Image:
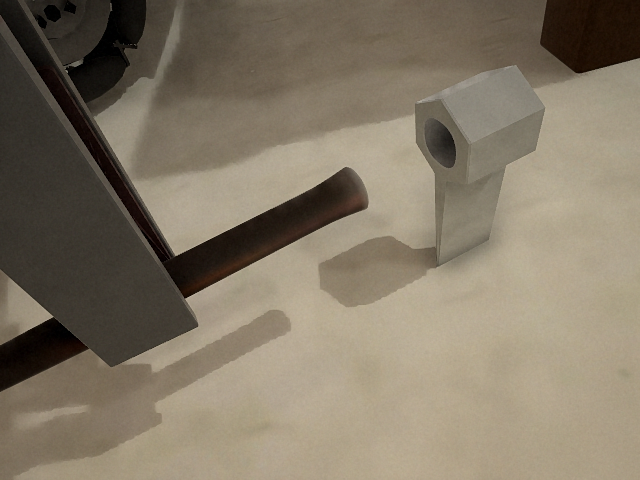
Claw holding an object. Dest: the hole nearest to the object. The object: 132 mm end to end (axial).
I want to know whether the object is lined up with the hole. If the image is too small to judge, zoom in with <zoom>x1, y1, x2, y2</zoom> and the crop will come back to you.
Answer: <zoom>150, 40, 470, 360</zoom>
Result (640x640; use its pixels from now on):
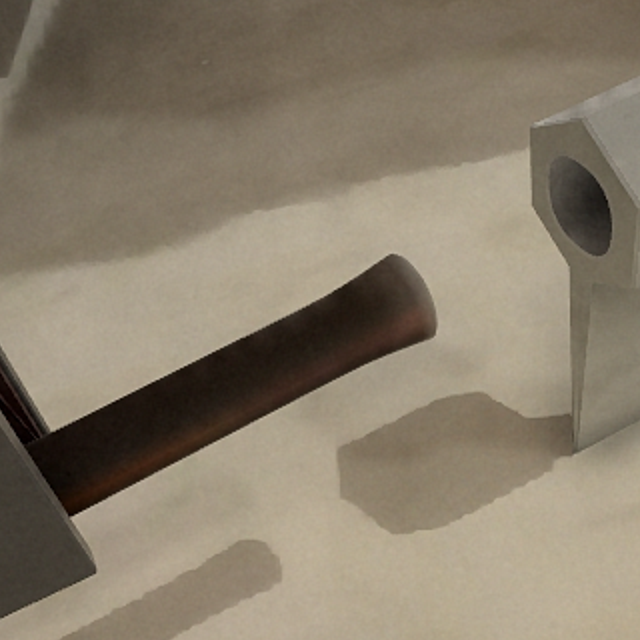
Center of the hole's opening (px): (579, 206)
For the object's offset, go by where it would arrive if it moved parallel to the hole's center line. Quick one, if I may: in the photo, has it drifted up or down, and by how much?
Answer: Down, 1.0 mm
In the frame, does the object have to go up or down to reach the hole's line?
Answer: It has to go up in the frame.
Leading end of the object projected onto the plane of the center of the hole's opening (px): (586, 212)
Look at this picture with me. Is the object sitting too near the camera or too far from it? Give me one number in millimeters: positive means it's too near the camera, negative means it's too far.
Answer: +1.2 mm
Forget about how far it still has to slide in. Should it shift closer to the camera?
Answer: No
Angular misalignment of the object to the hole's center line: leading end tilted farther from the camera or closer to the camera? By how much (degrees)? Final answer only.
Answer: 0 deg
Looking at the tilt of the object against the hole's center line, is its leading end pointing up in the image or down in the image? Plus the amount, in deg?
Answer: Up, 1 deg
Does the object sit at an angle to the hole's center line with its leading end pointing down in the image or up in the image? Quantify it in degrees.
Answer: Up, 1 deg
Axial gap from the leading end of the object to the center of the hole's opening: 25.2 mm
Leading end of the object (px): (420, 291)
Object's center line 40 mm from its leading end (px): (132, 437)
